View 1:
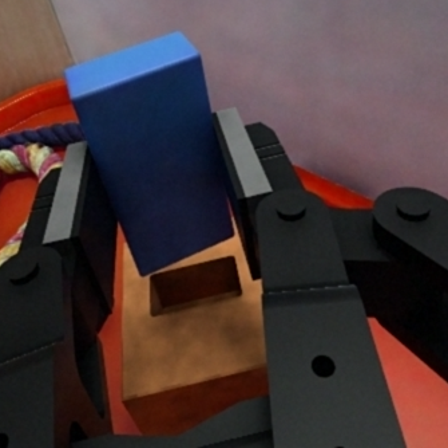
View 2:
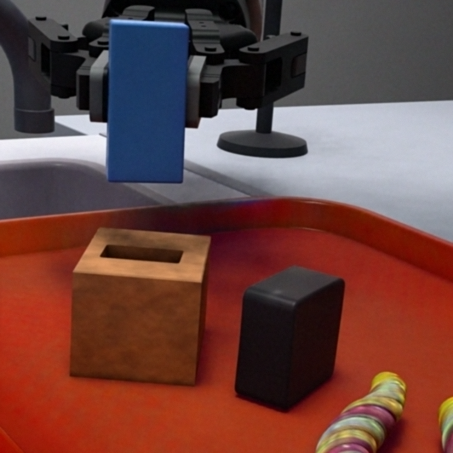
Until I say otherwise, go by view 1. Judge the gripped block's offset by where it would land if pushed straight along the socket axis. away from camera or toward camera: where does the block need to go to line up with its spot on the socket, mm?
away from camera, 5.6 mm
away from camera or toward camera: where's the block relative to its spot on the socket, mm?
toward camera, 5.6 mm
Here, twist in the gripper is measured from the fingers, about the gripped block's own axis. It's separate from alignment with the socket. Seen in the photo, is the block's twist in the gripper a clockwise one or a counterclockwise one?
It's a counterclockwise twist.
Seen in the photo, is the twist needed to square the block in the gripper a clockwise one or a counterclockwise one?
It's a clockwise twist.
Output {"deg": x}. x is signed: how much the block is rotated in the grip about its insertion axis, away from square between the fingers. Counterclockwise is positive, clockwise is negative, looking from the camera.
{"deg": 13.4}
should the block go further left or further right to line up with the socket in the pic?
further left
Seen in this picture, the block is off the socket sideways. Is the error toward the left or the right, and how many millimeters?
Toward the right, 0.6 mm
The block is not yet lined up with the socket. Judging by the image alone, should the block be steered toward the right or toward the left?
Toward the left
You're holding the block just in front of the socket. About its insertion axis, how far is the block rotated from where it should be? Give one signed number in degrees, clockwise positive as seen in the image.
-13.8°
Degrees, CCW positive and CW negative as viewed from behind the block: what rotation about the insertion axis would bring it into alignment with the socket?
-13.8°
